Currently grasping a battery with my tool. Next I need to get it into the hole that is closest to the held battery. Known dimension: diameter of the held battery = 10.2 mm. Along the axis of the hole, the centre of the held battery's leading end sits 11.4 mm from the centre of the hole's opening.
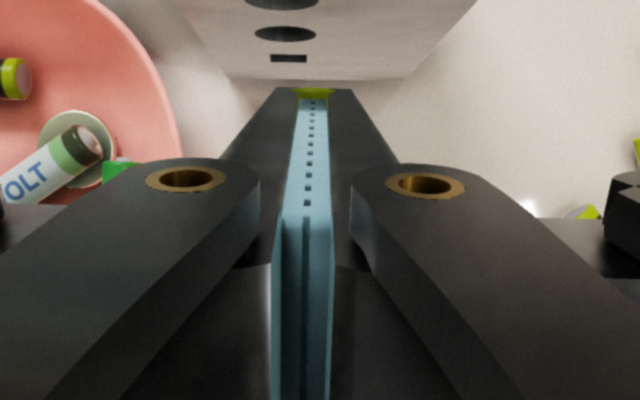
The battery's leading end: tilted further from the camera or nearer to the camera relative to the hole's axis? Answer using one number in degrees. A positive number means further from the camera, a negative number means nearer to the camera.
1
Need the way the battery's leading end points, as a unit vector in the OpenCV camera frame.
[0.01, -1.00, 0.00]
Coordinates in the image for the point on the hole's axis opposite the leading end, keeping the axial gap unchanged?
(284,94)
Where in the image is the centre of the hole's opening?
(285,34)
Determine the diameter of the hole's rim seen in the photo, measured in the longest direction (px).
62
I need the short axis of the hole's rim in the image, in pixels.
16
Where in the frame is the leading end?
(312,91)
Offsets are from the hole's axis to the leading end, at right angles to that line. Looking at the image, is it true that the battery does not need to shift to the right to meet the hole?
Yes
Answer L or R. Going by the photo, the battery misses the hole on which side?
R
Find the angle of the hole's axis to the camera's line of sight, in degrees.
76
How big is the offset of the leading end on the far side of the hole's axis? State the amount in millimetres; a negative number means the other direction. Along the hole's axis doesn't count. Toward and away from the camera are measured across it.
-4.0
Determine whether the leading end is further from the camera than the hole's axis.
no
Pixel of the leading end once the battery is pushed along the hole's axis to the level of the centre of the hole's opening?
(313,29)
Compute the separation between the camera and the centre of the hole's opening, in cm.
12.0 cm
